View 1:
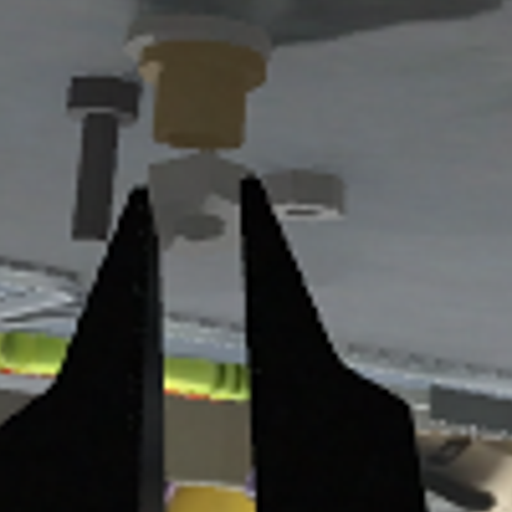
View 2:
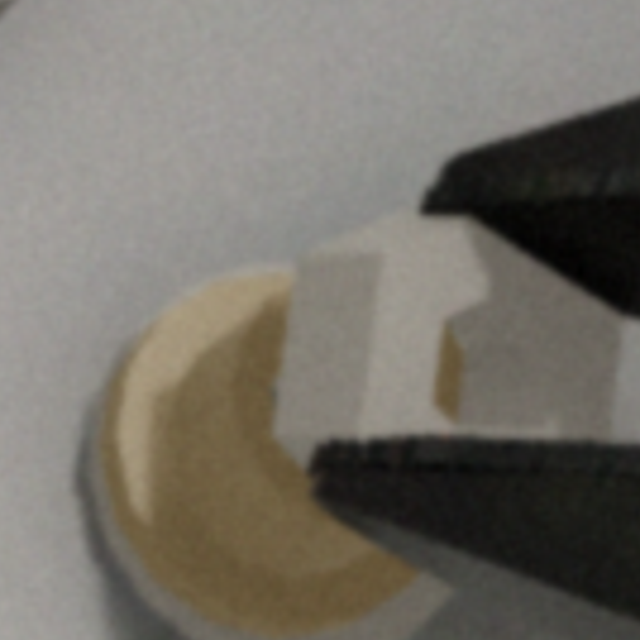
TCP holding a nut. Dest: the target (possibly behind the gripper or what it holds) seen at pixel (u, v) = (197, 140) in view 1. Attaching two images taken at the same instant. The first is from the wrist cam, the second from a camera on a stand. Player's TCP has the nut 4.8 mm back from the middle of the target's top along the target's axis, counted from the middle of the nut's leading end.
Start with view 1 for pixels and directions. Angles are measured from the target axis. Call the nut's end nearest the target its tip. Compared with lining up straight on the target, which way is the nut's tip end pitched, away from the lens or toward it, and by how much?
Away from the lens, 20.8°

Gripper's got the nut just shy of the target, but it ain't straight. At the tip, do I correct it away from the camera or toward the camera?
Toward

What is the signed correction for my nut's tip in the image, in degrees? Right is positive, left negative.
5.4°

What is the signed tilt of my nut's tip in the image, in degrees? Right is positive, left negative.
-5.4°
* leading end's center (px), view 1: [197, 185]
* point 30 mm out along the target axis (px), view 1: [176, 443]
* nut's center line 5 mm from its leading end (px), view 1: [199, 227]
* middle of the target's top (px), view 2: [358, 399]
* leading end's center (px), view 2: [406, 373]
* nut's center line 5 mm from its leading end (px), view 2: [494, 373]
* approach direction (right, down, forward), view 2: [-0.34, 0.35, 0.87]
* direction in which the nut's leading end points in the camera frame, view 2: [-0.58, 0.07, 0.81]
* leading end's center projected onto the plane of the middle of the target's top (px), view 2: [356, 407]
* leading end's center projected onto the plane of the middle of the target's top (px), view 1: [200, 140]

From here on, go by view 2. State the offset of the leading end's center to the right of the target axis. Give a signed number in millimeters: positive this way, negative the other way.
-0.1

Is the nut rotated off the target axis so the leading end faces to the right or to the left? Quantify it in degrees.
16.4° left

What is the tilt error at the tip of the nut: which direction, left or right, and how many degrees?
Left, 16.4°
